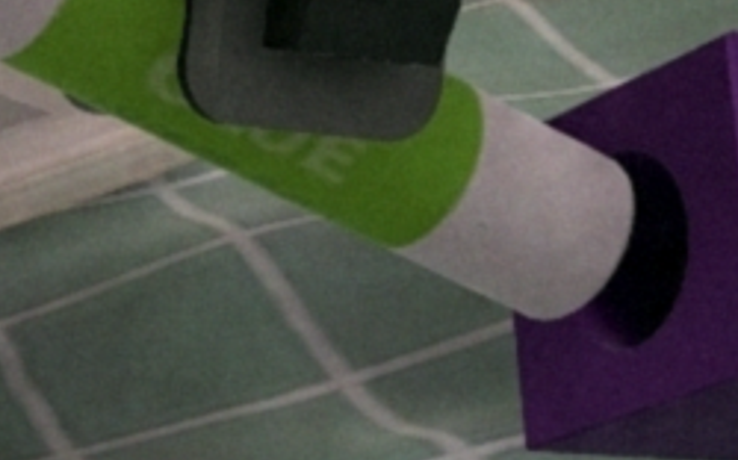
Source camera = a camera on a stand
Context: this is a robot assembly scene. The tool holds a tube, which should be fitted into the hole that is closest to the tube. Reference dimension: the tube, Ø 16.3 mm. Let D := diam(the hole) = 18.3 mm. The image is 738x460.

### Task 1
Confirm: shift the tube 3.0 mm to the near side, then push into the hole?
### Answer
No. Tilt the tube's back end 17° toward the bottom of the picture, pivoting on its leading end. Then make that move, and push it straight in.

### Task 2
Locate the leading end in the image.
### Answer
[574, 240]

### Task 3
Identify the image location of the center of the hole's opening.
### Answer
[623, 250]

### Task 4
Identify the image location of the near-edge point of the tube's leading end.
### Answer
[631, 246]

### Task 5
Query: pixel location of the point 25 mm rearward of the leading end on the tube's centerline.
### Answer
[368, 136]

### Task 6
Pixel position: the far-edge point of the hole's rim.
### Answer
[561, 244]

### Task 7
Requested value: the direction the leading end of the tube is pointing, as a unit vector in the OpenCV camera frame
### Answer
[0.81, 0.36, 0.46]

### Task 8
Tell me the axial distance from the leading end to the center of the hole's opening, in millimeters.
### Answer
3.3

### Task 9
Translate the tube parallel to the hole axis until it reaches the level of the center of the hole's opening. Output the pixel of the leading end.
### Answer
[603, 243]
